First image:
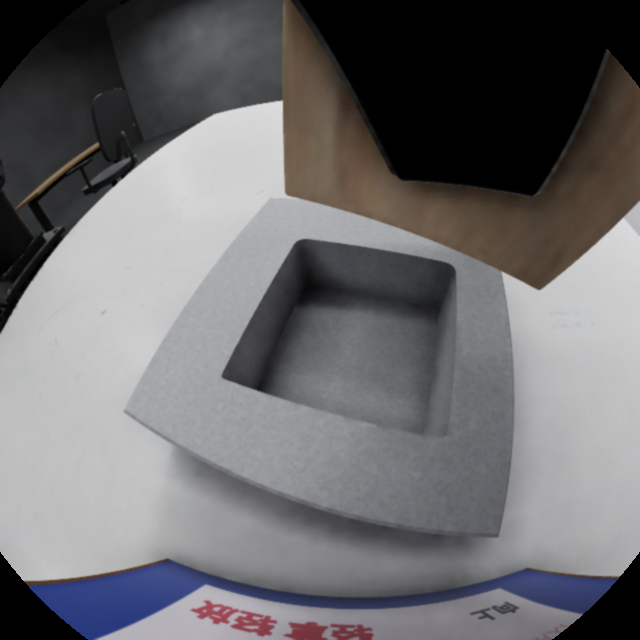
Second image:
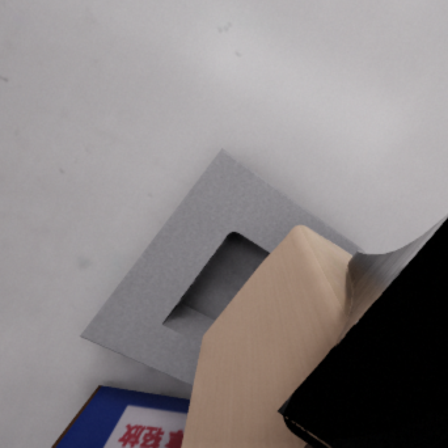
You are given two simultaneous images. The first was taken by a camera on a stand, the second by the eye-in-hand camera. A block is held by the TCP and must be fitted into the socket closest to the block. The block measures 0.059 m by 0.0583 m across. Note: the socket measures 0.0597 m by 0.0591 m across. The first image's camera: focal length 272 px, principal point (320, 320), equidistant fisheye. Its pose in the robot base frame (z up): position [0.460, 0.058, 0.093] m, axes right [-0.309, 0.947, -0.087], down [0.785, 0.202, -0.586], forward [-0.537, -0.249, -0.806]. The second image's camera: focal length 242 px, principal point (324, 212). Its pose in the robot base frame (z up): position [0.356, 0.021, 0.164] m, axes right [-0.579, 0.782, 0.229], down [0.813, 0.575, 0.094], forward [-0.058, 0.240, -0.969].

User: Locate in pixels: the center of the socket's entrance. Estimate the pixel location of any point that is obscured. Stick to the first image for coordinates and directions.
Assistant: (356, 312)
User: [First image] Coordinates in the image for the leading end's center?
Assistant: (432, 166)
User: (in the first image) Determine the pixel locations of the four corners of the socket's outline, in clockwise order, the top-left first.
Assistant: (297, 237), (455, 264), (446, 438), (219, 377)
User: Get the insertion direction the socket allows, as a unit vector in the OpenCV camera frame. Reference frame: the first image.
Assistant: [0.09, 0.59, 0.81]
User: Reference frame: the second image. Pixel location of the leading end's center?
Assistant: (306, 306)
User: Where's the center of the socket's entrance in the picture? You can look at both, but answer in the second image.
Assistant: (246, 303)
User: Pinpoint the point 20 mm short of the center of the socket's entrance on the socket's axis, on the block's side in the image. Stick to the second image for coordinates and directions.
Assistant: (242, 323)
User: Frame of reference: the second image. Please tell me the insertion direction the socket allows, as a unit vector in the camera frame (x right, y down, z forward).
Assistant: [-0.23, -0.09, 0.97]
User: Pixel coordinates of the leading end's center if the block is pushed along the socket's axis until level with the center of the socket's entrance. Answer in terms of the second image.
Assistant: (297, 277)
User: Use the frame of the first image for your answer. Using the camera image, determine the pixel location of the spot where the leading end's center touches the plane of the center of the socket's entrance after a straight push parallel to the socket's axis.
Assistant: (415, 262)
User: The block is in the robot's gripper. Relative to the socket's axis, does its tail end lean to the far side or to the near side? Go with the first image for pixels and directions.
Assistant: Near side
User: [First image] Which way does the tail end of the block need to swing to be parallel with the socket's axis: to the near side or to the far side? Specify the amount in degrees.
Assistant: 10 degrees to the far side
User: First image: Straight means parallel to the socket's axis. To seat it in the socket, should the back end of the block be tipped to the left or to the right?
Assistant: left
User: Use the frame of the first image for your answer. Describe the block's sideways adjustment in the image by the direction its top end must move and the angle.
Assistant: Left, 12°
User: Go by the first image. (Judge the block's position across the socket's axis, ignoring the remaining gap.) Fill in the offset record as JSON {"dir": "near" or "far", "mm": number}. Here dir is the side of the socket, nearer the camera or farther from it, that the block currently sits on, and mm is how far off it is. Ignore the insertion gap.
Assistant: {"dir": "far", "mm": 26}
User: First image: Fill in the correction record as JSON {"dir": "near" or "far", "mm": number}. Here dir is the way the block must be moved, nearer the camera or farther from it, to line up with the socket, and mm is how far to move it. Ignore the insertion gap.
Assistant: {"dir": "near", "mm": 26}
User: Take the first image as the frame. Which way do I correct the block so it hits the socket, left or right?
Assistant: left
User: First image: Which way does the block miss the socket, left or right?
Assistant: right
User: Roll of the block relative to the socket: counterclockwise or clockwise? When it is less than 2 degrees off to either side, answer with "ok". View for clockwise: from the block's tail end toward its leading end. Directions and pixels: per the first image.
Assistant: ok
